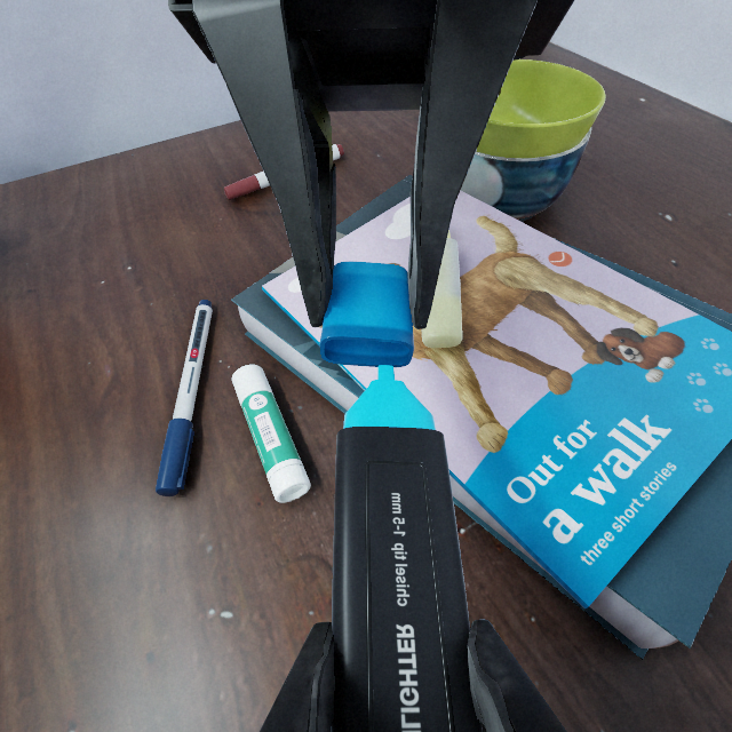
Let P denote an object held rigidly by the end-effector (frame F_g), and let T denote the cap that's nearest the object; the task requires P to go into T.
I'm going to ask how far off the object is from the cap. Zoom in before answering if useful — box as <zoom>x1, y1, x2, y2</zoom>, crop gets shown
<zoom>280, 230, 500, 450</zoom>
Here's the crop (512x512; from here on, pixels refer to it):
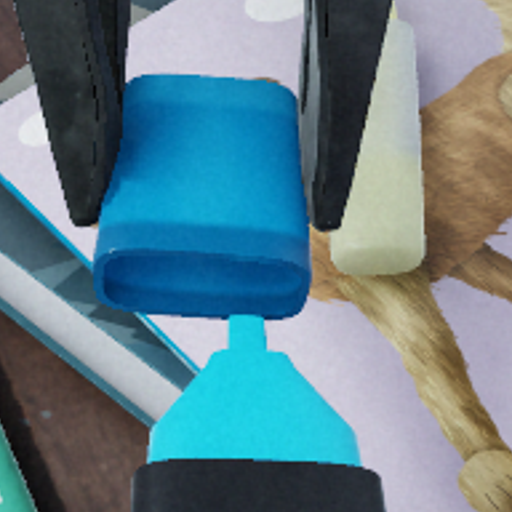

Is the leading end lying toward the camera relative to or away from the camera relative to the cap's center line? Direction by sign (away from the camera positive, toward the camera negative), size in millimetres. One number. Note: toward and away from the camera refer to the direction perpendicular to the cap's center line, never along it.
+3.5

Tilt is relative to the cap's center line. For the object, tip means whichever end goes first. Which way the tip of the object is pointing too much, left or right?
It points too much to the left.

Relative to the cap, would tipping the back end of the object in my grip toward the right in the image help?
No

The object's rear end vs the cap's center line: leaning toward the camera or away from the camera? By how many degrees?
Toward, 5.2°

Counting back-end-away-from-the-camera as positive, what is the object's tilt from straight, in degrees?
-5.2 degrees

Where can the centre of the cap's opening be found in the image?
(201, 286)

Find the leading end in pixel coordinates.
(245, 316)

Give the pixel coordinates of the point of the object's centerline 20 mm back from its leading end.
(252, 451)

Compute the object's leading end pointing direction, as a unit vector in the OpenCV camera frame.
[-0.01, -0.76, 0.65]

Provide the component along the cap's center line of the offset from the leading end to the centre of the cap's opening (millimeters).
1.9 mm

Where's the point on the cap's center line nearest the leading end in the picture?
(200, 298)

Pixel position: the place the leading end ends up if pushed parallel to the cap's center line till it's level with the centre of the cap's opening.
(245, 304)

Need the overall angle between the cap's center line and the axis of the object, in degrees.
6.0°
